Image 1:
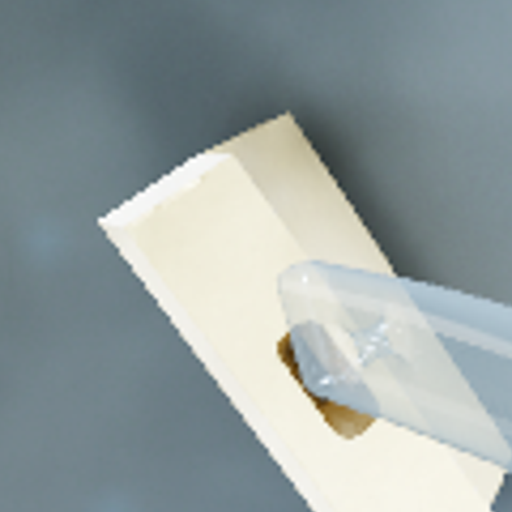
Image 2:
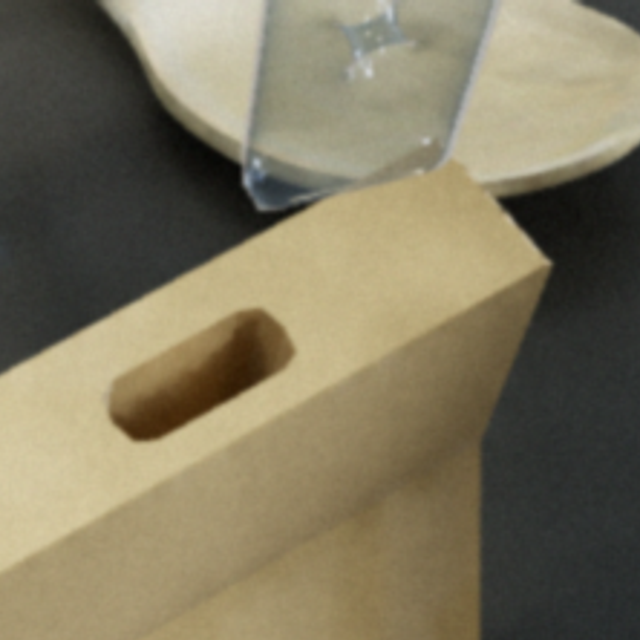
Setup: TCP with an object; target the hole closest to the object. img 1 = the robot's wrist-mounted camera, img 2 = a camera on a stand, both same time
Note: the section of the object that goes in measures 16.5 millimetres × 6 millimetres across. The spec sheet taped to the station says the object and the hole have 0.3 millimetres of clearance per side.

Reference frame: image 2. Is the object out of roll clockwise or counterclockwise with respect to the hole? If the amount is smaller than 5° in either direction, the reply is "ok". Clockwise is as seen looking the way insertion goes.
Clockwise

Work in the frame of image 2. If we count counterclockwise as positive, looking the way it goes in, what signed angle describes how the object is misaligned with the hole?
-18°

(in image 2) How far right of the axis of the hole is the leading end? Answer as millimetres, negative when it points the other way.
7

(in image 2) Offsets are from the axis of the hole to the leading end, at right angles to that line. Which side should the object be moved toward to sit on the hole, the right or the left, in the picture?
left

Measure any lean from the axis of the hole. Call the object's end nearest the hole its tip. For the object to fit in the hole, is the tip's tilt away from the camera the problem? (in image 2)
Yes

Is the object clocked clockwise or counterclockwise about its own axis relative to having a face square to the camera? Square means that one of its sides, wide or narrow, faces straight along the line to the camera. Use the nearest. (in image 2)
Counterclockwise

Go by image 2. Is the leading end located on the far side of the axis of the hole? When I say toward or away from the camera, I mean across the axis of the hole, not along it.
Yes

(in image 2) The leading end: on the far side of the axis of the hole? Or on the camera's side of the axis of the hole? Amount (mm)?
8 mm to the far side
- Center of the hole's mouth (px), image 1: (329, 379)
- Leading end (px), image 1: (308, 324)
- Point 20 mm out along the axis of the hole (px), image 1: (364, 395)
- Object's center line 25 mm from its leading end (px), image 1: (387, 344)
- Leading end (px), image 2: (342, 168)
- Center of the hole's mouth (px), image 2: (199, 374)
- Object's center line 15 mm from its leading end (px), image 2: (369, 69)
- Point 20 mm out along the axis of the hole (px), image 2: (224, 239)
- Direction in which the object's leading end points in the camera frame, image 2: [0.05, 0.33, 0.94]
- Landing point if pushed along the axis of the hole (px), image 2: (307, 309)
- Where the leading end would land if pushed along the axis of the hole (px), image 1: (276, 313)

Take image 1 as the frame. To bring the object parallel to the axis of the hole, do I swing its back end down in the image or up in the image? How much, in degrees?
1° up
